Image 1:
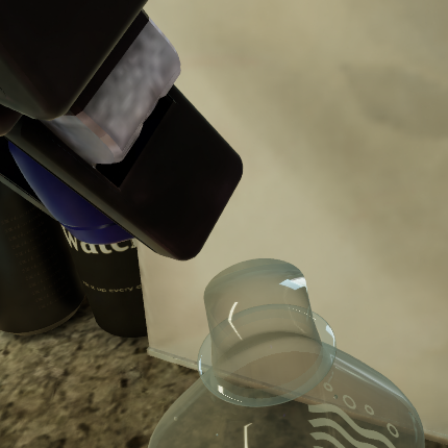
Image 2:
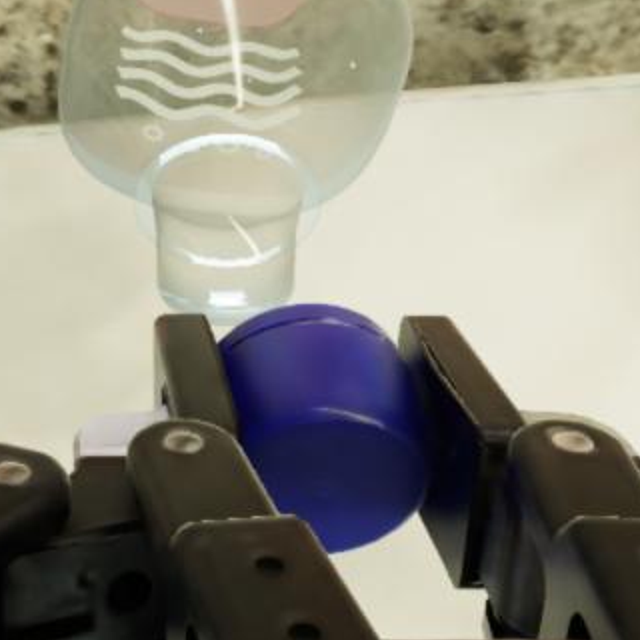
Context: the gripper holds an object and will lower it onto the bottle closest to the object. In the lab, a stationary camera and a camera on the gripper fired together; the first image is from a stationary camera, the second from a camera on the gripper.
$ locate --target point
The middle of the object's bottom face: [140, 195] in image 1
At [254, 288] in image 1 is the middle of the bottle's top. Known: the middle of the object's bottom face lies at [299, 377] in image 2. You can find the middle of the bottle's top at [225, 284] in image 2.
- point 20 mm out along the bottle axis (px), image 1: [239, 211]
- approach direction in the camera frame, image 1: [0.12, 0.87, 0.49]
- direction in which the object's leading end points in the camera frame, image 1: [0.32, 0.76, 0.56]
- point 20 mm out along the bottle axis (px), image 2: [223, 381]
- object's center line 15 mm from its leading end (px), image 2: [315, 453]
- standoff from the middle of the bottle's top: 29.7 mm
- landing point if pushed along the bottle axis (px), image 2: [294, 224]
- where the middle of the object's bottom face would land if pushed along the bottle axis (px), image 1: [173, 315]
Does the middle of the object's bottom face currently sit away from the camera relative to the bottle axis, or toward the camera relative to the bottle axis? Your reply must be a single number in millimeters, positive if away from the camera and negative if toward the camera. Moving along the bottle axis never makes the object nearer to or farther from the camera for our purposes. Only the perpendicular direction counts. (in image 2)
-14.7
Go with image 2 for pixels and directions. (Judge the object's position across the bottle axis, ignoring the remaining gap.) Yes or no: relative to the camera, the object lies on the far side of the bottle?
No
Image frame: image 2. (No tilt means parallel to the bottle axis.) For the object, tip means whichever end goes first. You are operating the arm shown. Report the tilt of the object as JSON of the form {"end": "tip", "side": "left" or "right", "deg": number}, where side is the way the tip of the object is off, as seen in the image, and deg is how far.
{"end": "tip", "side": "left", "deg": 6}
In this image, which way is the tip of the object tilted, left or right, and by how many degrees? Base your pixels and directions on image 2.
Left, 6 degrees
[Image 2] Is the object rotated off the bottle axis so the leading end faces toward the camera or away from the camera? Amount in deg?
away, 12°
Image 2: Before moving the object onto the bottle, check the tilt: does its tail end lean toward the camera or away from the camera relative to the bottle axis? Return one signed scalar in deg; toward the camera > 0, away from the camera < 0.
12
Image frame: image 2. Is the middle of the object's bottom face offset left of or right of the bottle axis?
right
